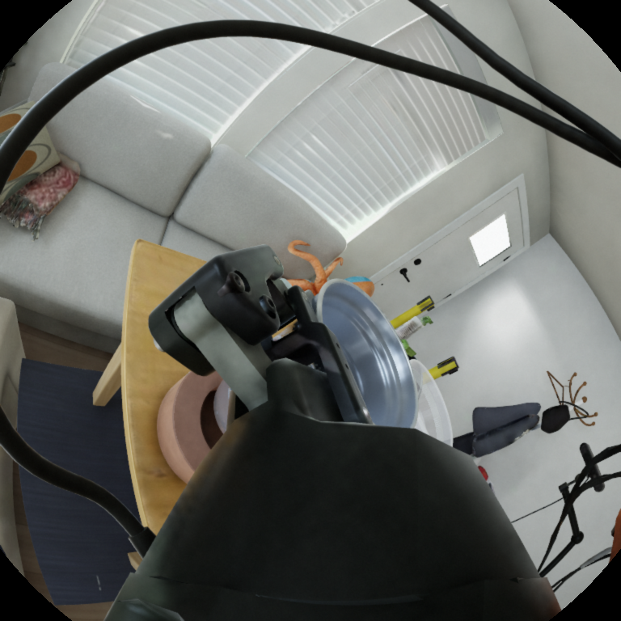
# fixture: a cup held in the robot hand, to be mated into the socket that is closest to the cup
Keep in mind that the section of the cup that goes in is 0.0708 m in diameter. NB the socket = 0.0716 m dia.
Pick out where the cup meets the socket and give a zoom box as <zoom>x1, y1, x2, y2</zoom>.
<zoom>130, 220, 460, 550</zoom>
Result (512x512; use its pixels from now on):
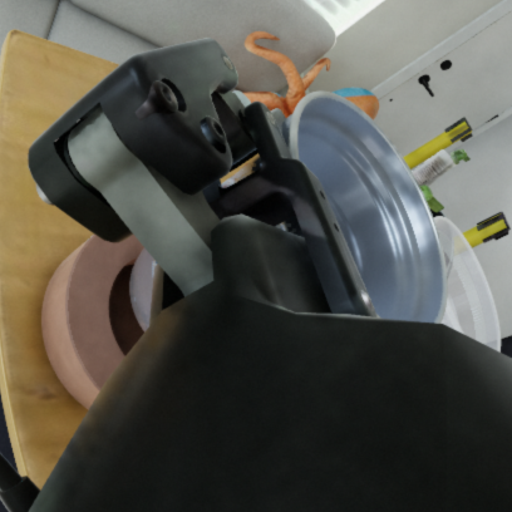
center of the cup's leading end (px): (183, 297)
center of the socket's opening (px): (170, 317)
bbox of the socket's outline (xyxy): [108, 253, 223, 384]
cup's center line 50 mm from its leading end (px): (246, 271)
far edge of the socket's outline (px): (216, 297)
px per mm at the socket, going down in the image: 1.9
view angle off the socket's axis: 36°
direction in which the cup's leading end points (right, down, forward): [-0.72, 0.48, 0.51]
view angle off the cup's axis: 38°
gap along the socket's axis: 4.7 mm
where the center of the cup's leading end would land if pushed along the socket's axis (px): (178, 299)
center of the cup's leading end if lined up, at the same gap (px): (175, 315)

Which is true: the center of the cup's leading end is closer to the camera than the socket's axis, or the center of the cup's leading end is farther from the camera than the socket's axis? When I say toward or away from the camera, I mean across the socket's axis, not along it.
farther

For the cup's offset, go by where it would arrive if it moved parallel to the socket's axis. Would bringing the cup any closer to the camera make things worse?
No

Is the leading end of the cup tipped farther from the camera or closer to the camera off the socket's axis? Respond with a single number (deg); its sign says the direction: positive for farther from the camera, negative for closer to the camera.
1

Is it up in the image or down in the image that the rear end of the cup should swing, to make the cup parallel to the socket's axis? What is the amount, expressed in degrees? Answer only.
up, 1°

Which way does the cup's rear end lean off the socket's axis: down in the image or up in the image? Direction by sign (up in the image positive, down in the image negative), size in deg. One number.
-1
